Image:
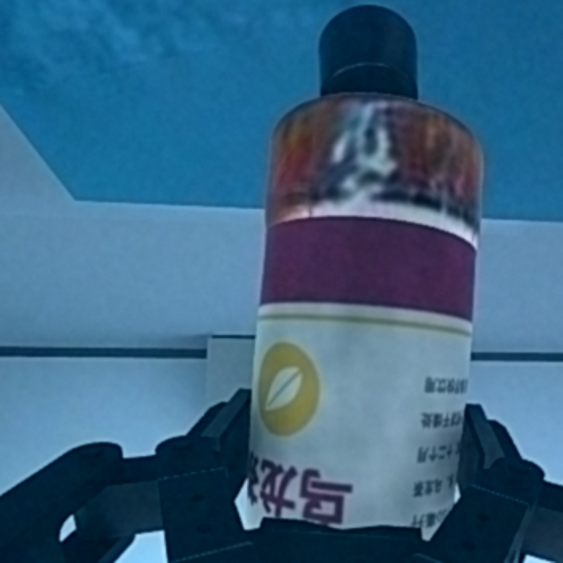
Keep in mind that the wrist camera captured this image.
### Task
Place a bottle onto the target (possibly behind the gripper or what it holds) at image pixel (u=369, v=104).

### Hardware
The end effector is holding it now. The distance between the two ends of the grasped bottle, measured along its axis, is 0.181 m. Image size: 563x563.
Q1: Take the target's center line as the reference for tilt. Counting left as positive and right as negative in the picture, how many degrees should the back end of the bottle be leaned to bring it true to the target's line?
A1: -6°
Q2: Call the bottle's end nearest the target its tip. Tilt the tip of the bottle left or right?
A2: Left
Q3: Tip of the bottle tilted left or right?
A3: Right
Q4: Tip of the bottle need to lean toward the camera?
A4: No
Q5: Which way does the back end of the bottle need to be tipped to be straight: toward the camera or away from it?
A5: The back end needs to be tipped toward the camera.
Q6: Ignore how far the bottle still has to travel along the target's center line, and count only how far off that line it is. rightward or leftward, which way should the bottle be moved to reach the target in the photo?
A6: leftward
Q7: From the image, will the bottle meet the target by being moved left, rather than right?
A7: Yes
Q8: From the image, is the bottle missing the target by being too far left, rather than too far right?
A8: No
